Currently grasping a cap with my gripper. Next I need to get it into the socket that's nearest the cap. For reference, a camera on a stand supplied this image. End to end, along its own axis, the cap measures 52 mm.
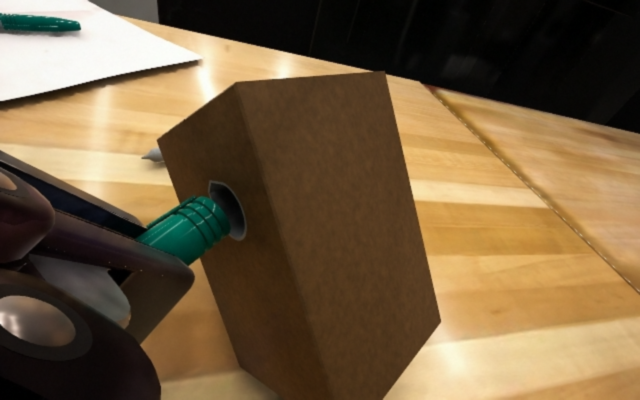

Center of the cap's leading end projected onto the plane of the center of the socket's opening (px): [226, 208]
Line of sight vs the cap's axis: 68.9°
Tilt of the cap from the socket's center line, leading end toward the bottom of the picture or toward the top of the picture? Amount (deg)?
Up, 15.1°
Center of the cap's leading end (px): [213, 213]
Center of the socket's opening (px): [226, 208]
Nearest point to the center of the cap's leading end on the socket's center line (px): [213, 213]
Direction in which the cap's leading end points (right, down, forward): [0.58, -0.55, 0.61]
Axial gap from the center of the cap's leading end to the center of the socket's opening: 4 mm
